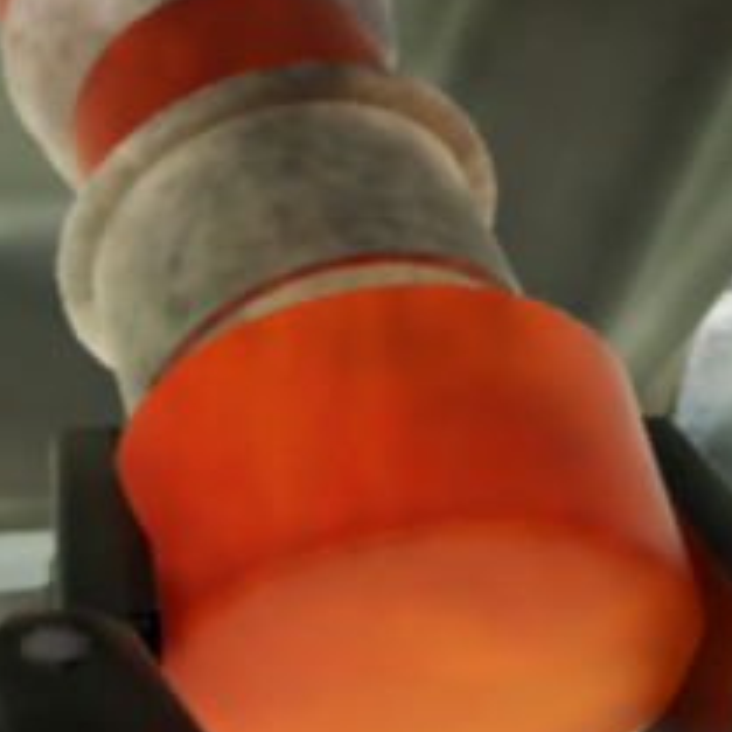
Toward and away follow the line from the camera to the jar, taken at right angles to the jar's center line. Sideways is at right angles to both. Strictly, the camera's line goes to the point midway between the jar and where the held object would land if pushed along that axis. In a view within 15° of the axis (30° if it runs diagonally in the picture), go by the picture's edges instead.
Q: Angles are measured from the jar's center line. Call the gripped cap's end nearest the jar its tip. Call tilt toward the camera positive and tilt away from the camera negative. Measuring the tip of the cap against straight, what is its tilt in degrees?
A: +2°
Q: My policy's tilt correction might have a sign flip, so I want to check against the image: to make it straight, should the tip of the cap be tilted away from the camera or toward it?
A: The tip should be tilted away from the camera.
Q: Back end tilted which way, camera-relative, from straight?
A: Away from the camera.
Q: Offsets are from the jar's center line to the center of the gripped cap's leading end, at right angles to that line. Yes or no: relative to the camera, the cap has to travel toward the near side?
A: No
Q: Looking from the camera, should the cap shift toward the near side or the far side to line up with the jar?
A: Far side
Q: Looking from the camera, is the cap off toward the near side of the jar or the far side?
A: Near side
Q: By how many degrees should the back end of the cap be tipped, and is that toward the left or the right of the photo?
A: 9°, toward the right.
